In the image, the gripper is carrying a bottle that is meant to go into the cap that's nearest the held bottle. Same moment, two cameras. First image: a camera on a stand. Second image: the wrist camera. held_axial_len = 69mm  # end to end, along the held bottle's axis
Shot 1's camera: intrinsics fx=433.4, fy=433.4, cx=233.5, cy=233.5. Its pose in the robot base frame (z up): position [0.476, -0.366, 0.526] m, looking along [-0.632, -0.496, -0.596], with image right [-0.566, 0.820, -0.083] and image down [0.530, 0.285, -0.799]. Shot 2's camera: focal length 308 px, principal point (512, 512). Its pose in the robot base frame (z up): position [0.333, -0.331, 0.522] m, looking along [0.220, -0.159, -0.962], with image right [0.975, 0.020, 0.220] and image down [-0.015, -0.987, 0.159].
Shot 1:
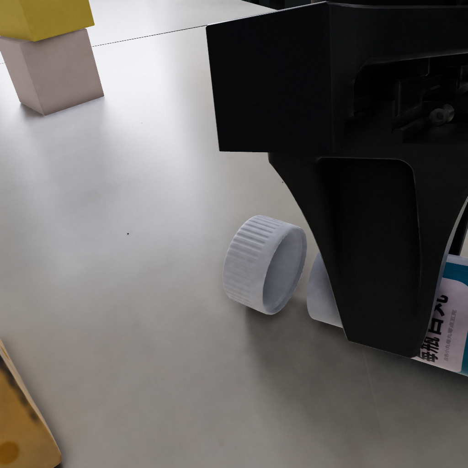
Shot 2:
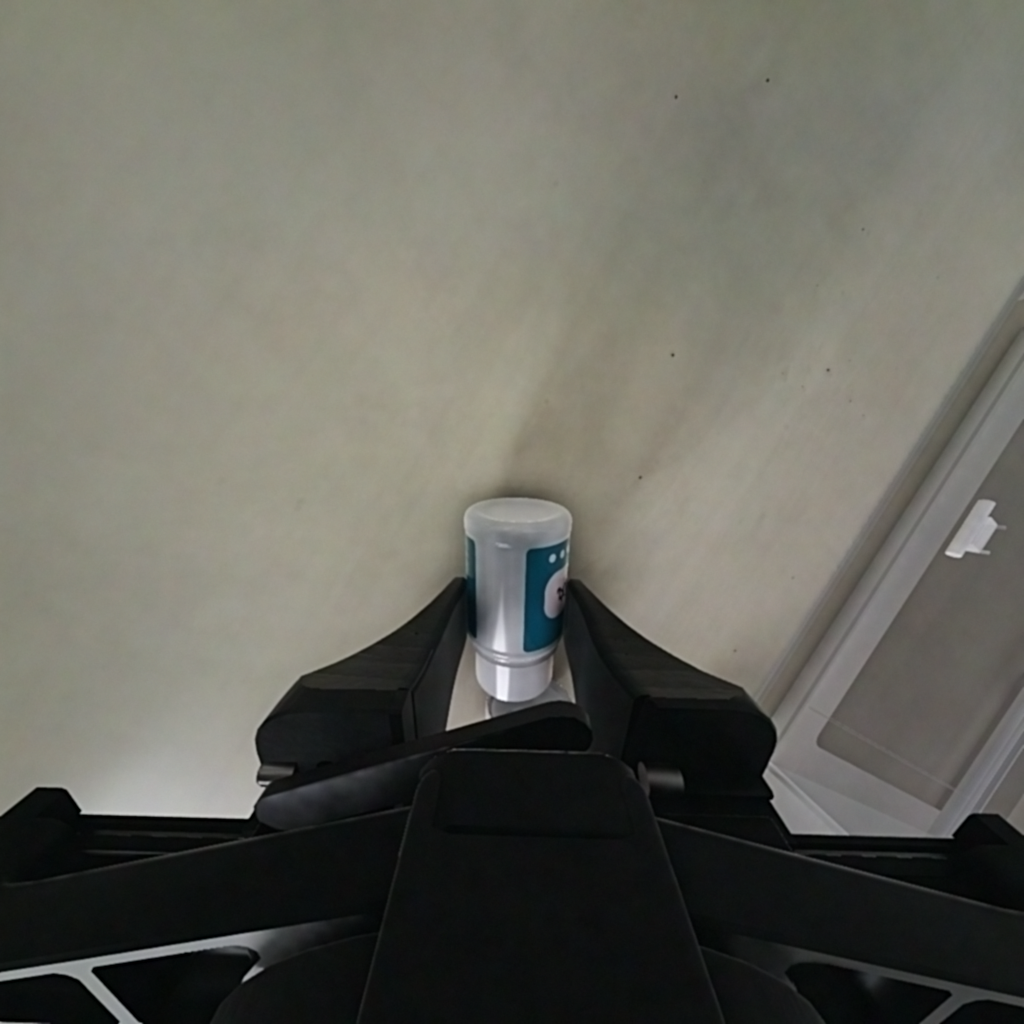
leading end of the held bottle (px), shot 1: (324, 279)
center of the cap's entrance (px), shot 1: (286, 271)
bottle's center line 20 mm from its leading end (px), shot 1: (376, 292)
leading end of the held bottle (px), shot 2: (514, 669)
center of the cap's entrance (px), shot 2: (529, 701)
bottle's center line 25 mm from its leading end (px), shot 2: (515, 616)
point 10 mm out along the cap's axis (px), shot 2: (530, 679)
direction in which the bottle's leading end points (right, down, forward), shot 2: [-0.02, 0.96, 0.27]
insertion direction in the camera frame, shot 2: [-0.02, 0.99, 0.16]
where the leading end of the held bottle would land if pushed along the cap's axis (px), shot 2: (513, 697)
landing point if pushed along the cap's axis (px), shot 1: (293, 268)
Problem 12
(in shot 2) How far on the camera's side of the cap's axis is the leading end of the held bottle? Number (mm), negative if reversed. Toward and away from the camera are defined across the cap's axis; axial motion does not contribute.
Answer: -1
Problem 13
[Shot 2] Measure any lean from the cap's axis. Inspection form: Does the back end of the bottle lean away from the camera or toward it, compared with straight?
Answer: The back end leans 6.8° toward the camera.
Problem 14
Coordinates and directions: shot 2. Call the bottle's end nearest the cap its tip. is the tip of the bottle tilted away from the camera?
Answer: yes
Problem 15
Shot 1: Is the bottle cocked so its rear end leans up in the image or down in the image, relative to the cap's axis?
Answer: up
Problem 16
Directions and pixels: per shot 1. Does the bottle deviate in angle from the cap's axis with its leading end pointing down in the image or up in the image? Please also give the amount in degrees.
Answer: 5.8 degrees down
